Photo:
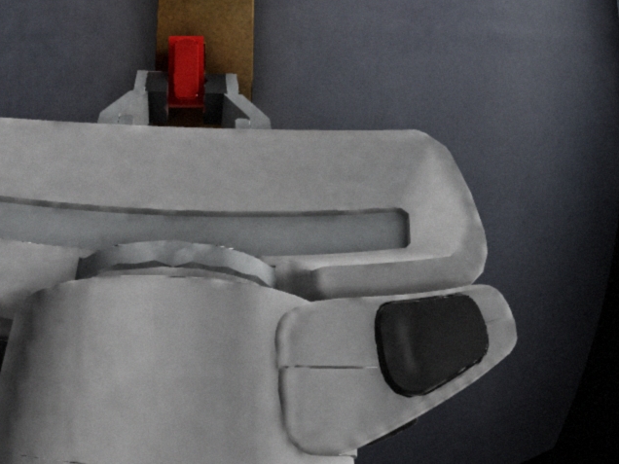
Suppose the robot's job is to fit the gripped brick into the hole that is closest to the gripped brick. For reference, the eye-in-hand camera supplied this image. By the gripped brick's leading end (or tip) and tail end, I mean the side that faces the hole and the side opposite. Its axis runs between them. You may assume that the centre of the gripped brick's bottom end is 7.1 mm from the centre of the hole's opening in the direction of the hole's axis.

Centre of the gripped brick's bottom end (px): (186, 73)
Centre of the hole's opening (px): (186, 74)
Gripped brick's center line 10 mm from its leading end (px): (186, 69)
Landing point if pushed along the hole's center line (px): (186, 75)
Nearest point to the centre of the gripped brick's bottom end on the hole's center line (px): (186, 73)
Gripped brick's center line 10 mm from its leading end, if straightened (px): (186, 72)
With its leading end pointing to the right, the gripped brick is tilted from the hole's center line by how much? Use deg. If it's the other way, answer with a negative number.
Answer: 0
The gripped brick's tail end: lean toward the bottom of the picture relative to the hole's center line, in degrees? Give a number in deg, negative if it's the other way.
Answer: -6
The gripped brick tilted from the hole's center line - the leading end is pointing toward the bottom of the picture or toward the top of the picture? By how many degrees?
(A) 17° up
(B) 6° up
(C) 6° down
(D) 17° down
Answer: C
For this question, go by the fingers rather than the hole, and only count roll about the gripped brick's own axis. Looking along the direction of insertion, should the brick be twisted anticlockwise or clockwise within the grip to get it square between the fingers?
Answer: clockwise
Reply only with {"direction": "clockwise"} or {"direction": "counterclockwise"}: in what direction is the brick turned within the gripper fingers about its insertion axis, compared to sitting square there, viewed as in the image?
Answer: {"direction": "counterclockwise"}
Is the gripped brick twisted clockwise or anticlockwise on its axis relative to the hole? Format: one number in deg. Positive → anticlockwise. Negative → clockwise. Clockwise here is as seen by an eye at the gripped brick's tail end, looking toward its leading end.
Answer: 2
